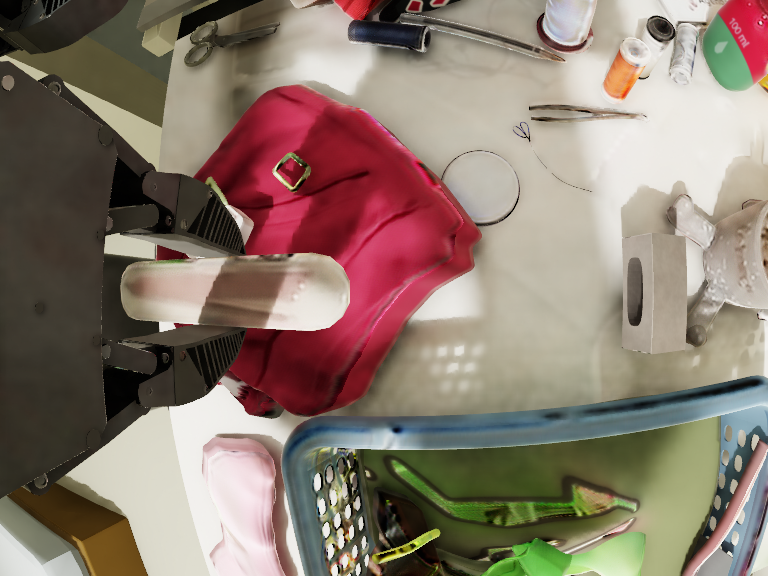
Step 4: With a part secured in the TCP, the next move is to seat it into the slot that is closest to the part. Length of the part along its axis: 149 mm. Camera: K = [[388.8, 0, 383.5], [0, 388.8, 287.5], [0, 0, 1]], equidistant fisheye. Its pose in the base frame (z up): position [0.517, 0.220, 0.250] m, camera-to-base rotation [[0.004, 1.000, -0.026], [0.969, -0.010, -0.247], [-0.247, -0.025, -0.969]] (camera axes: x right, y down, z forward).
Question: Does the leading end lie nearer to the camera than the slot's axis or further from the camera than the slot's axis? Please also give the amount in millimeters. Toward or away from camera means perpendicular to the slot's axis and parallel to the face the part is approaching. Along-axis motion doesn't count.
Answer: 2.2 mm nearer

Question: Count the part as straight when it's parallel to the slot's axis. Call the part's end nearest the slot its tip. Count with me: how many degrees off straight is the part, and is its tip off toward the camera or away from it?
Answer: 20 degrees, toward the camera.

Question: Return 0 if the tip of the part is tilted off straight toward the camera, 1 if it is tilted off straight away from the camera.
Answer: 0
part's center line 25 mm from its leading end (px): [295, 291]
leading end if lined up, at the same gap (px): [348, 293]
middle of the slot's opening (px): [634, 291]
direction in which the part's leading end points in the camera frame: [0.97, 0.00, -0.25]

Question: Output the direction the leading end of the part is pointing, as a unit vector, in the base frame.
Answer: [0.01, 1.00, 0.00]
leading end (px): [348, 291]
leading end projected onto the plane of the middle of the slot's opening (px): [637, 290]

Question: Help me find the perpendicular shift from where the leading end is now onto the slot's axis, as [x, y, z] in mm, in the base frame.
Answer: [0.5, -0.8, -2.1]

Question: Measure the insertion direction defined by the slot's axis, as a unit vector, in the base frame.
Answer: [0.00, 0.94, -0.34]
